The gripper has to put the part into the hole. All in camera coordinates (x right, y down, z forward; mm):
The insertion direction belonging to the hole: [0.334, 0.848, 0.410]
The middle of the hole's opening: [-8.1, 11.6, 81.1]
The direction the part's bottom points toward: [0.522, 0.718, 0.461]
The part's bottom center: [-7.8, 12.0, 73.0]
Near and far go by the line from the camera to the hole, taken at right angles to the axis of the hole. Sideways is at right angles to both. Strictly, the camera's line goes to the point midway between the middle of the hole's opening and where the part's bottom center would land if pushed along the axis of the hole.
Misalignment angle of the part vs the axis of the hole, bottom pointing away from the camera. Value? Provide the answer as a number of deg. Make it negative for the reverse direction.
+2
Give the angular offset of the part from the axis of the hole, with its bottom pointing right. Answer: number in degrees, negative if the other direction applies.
+13
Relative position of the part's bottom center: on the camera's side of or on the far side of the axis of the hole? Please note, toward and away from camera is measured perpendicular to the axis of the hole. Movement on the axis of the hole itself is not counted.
camera's side
